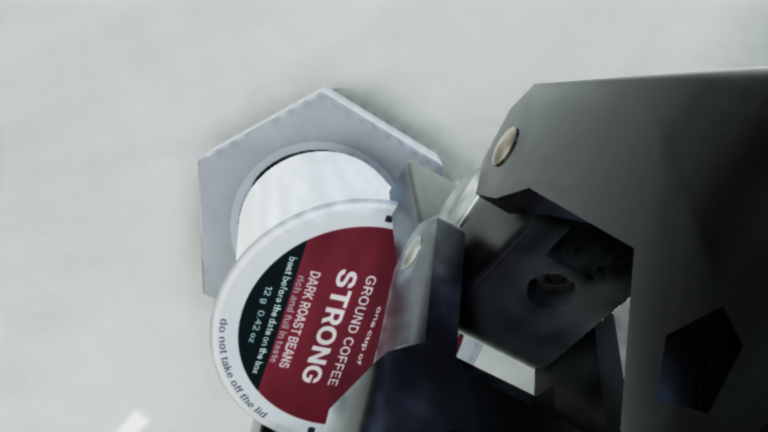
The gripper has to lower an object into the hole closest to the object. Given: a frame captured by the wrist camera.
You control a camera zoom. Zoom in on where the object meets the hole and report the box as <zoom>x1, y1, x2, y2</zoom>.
<zoom>120, 30, 480, 390</zoom>
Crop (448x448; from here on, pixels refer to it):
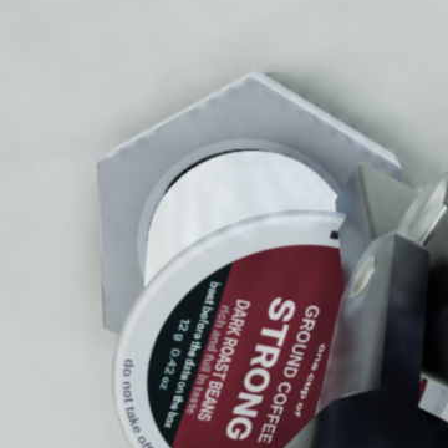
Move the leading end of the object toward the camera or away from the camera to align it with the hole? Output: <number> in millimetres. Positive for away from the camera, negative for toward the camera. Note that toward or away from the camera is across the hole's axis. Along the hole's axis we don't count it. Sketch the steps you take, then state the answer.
Leading end at [247, 240], hole at [249, 250]
Gap along the axis ≈ 6.6 mm
Pushed straight in, it lands at [249, 231]
Its miss has a component of 18.3 px toward the camera
Scale that way ≈ 5.03 px/mm
Offset = 18.3 / 5.03 = 3.6 mm
Final answer: 3.6
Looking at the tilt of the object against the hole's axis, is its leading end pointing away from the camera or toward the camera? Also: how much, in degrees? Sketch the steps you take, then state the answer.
Leading end at [247, 240]
30 mm back along its center line: [276, 322]
If it were straight, that would be at [234, 291]
The difference has a component of 23.3 px away from the camera
At about 6.16 px/mm, that's 23.3 / 6.16 = 3.8 mm
Its back end leans asin(3.8 / 30) = 7° that way, so its leading end points toward the camera
Final answer: Toward, 7°
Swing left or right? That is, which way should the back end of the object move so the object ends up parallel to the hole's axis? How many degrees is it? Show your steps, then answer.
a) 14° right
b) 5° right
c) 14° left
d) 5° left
Leading end at [247, 240]
30 mm back along its center line: [276, 322]
If it were straight, that would be at [234, 291]
The difference has a component of 48.2 px right
At about 6.51 px/mm, that's 48.2 / 6.51 = 7.4 mm
Its back end leans asin(7.4 / 30) = 14° that way, so its leading end points left
Final answer: c
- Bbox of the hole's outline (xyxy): [147, 148, 351, 346]
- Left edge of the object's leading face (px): [148, 227]
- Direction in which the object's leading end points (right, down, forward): [-0.23, -0.42, 0.88]
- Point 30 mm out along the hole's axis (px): [237, 301]
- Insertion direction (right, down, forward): [-0.02, -0.25, 0.97]
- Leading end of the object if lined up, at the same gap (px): [247, 260]
